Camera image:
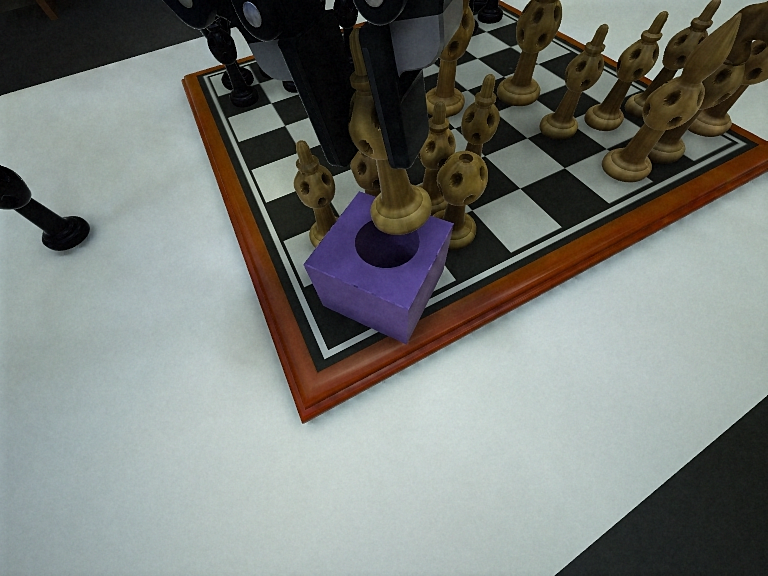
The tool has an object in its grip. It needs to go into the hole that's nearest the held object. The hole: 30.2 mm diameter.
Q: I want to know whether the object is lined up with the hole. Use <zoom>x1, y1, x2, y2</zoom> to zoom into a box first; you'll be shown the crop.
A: <zoom>230, 0, 570, 340</zoom>
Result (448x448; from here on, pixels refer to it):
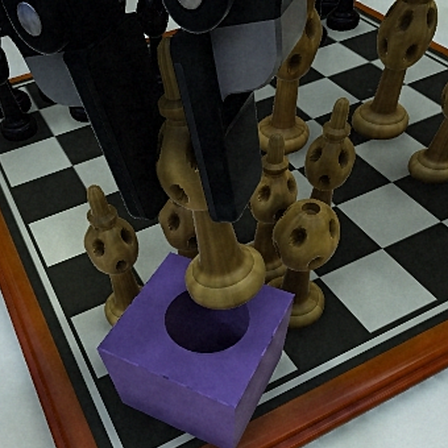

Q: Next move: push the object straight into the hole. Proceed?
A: Not yet. Tilt the object's top 10° right and 4° towards the camera, pivoting on its bottom. Move the object 7 mm left and 8 mm towards the camera. Then guide it straight in.
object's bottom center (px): (226, 281)
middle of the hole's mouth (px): (206, 317)
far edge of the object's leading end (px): (225, 255)
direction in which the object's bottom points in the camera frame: [0.22, 0.54, 0.81]
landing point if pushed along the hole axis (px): (226, 300)
